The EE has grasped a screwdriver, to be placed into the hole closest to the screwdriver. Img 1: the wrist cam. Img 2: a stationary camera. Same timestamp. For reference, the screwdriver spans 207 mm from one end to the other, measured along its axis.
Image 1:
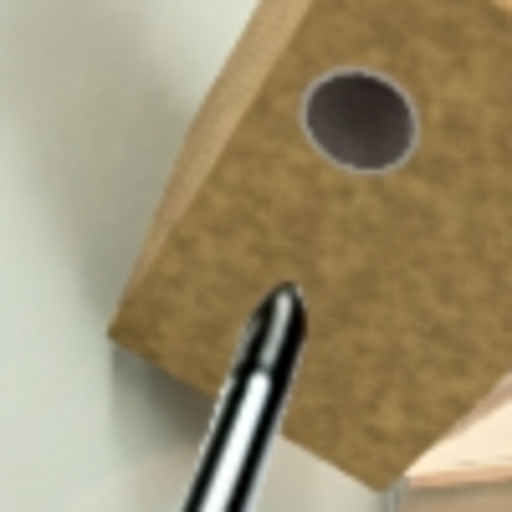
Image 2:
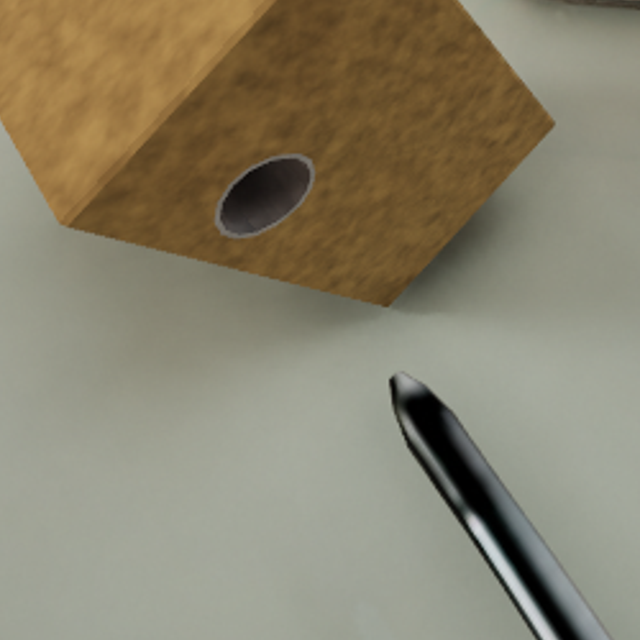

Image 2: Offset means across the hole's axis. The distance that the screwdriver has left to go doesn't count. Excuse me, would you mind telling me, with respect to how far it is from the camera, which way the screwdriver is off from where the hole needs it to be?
Too far from the camera
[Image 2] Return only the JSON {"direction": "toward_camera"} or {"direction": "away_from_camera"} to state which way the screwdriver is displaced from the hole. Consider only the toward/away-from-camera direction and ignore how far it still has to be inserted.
{"direction": "away_from_camera"}
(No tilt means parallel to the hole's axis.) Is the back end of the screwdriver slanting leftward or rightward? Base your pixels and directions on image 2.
It slants leftward.
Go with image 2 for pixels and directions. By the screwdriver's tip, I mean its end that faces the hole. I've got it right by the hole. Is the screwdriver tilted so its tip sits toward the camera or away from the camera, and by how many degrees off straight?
Tip away from the camera, 4°
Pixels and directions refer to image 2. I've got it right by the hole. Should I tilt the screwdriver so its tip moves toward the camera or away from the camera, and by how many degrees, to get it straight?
Tip toward the camera, 4°
